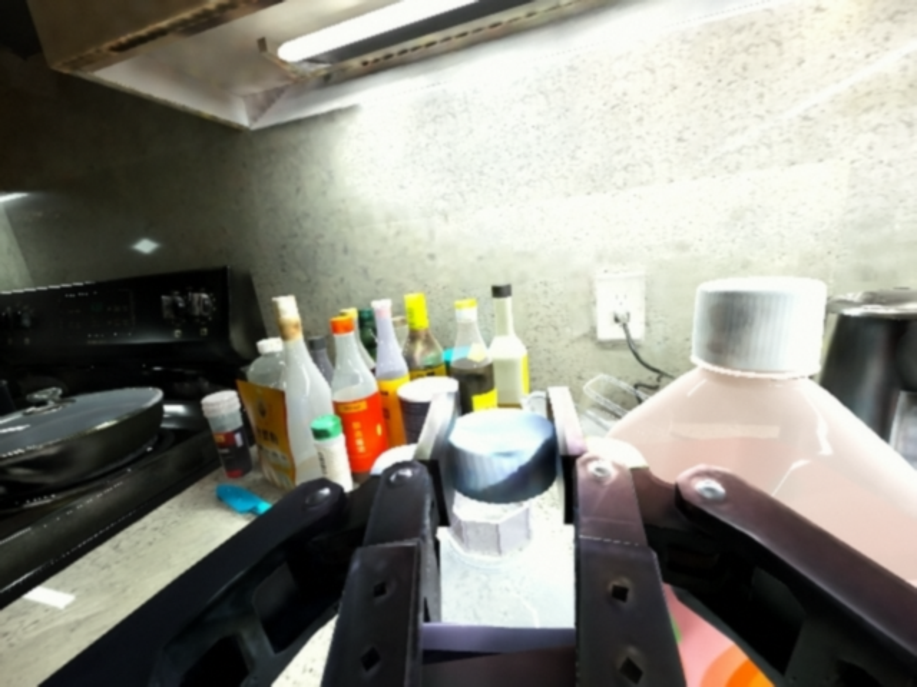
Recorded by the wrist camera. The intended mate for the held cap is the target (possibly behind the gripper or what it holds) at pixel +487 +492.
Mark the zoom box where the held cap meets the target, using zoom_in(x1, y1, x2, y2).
zoom_in(370, 380, 590, 600)
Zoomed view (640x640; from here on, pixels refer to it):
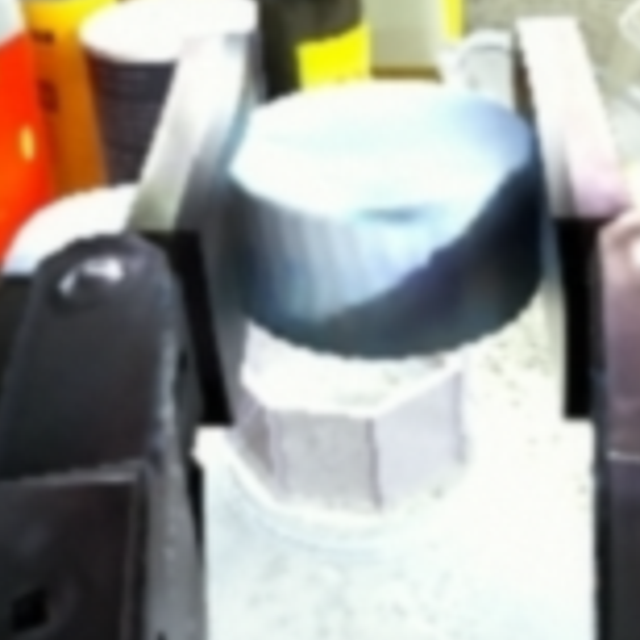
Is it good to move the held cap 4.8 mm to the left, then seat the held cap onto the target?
Not yet. Tilt the held cap's rear end 3° nearer to the camera, pivoting on its lower end. Then make that move, and push it straight on.
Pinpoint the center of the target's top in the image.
x=342, y=327
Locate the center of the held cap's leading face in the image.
x=382, y=264
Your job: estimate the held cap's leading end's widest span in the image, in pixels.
316 px
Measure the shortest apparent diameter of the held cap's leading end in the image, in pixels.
172 px
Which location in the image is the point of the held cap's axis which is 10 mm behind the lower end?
x=376, y=175
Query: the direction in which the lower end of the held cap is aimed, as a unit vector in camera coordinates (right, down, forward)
[0.09, 0.98, 0.19]
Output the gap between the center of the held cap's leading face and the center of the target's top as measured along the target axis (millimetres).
6.9 mm
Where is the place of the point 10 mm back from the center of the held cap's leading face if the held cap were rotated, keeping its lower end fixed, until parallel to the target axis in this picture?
x=375, y=177
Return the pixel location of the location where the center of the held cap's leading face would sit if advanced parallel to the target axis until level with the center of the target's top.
x=387, y=323
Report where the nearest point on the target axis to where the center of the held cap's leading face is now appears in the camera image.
x=337, y=269
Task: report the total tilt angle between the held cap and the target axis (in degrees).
3°
